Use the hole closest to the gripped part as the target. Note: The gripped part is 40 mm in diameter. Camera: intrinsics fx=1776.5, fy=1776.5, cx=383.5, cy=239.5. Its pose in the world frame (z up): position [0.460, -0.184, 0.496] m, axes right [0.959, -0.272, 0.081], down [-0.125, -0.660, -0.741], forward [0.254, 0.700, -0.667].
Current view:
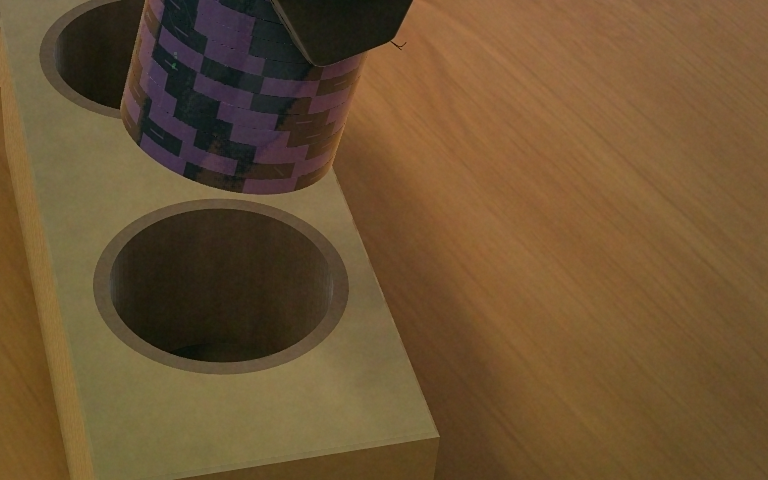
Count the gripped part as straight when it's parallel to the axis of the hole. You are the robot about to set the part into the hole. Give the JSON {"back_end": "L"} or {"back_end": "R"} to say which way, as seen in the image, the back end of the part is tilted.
{"back_end": "R"}
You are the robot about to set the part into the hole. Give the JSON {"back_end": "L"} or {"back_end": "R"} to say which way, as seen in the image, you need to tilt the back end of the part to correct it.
{"back_end": "L"}
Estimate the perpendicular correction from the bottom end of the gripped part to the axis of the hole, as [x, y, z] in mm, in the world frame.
[-0.6, -0.2, 0.0]
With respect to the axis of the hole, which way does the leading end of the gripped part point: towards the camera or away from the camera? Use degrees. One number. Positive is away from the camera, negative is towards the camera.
-5
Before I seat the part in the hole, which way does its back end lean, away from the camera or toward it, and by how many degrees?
Away from the camera, by 5 degrees.
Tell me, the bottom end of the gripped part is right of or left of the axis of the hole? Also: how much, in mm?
right, 0.5 mm
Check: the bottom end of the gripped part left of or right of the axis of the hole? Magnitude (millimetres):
right, 0.5 mm
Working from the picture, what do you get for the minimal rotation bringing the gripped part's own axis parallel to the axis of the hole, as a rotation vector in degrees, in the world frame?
[2, -13, 0]
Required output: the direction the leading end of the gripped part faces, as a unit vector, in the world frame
[-0.22, -0.04, -0.97]
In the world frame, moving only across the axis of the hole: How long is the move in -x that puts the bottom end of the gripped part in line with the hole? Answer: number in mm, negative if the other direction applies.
0.6
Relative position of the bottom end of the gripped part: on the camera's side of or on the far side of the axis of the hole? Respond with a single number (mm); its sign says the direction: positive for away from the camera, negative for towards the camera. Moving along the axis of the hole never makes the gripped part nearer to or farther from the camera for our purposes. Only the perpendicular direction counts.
0.3
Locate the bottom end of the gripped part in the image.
(228, 128)
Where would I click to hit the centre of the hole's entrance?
(221, 281)
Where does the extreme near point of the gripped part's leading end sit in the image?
(229, 192)
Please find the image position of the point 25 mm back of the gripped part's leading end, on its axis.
(261, 12)
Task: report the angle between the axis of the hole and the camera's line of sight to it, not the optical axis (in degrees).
46°
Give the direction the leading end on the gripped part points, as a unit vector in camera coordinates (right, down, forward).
[-0.28, 0.78, 0.56]
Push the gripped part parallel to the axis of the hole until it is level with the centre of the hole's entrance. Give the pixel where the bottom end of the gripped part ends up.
(224, 280)
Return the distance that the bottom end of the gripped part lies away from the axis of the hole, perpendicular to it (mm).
0.6 mm
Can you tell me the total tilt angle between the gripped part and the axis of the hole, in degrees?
13°
